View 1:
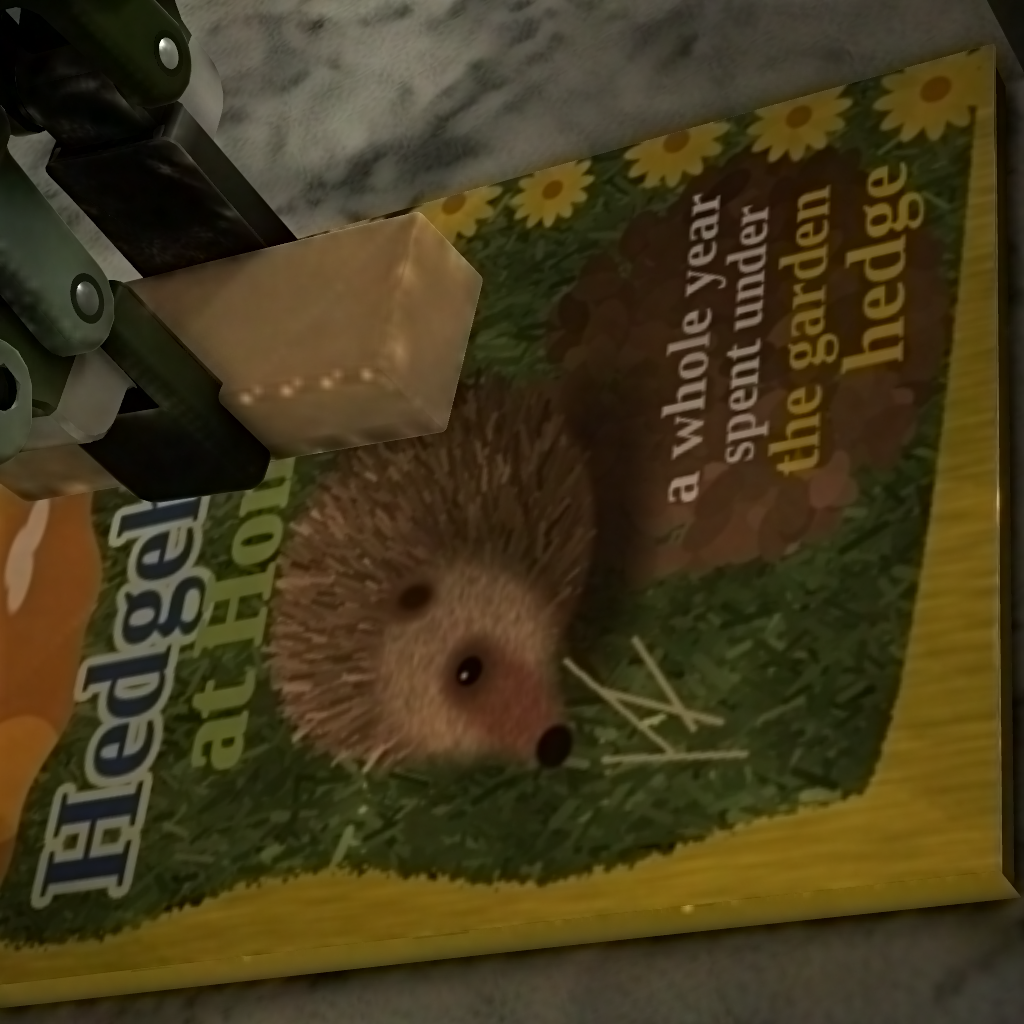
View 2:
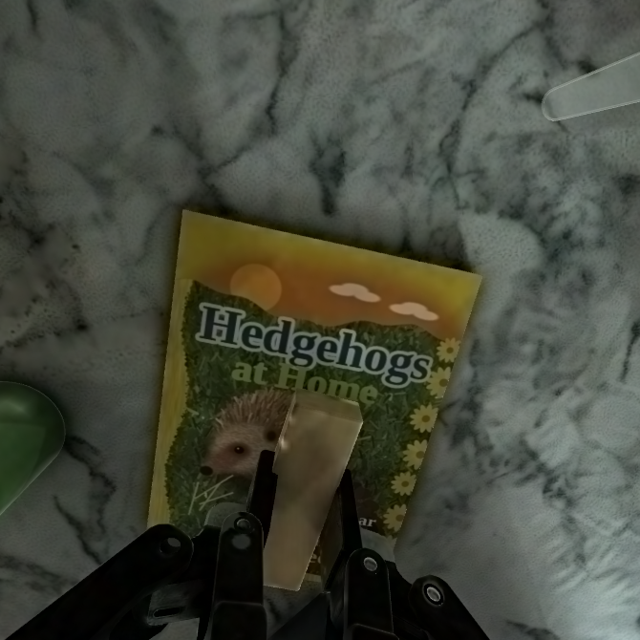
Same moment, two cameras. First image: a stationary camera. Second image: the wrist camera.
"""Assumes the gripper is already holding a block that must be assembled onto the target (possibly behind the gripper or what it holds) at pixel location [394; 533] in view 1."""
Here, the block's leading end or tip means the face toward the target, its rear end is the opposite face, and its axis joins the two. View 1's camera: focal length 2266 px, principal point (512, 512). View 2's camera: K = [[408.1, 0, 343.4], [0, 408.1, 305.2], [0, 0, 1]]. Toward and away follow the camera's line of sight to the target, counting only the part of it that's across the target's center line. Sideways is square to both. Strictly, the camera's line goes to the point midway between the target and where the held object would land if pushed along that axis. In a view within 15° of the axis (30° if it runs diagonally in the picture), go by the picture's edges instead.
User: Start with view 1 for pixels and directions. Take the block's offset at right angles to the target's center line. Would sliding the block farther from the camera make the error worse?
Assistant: Yes
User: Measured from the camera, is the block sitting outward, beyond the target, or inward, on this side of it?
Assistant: Outward
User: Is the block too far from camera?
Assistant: Yes
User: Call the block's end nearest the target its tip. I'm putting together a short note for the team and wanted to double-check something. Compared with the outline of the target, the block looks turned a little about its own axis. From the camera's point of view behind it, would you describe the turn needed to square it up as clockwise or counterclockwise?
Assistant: Counterclockwise
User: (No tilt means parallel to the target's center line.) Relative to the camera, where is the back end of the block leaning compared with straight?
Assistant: Away from the camera
